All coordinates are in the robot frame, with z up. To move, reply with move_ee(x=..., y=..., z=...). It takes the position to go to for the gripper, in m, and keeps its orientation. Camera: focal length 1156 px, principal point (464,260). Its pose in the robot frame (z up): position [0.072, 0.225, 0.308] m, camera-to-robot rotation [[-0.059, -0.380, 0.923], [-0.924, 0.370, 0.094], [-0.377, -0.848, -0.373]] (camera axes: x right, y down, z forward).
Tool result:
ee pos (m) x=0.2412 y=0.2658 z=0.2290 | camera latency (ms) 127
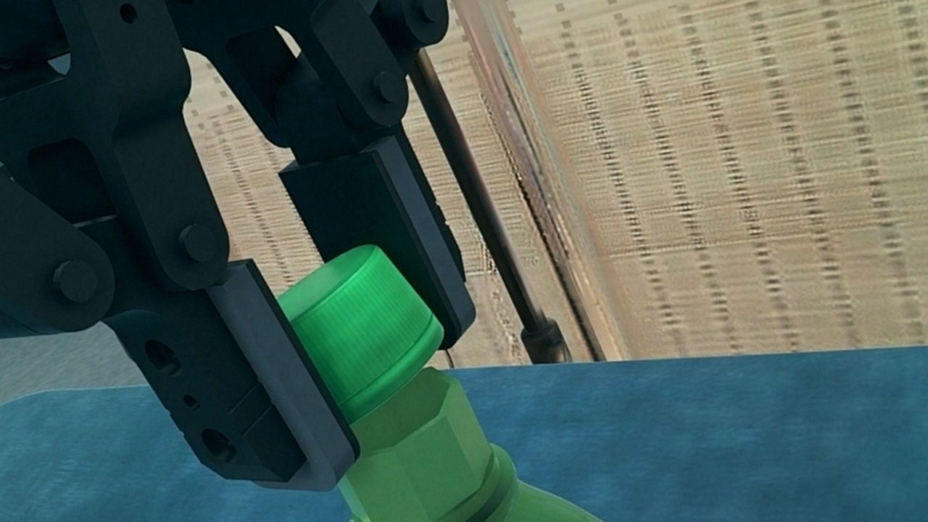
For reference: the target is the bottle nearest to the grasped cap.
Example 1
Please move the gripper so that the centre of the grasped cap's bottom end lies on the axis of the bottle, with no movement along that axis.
move_ee(x=0.2373, y=0.2642, z=0.2290)
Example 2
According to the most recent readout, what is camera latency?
127 ms
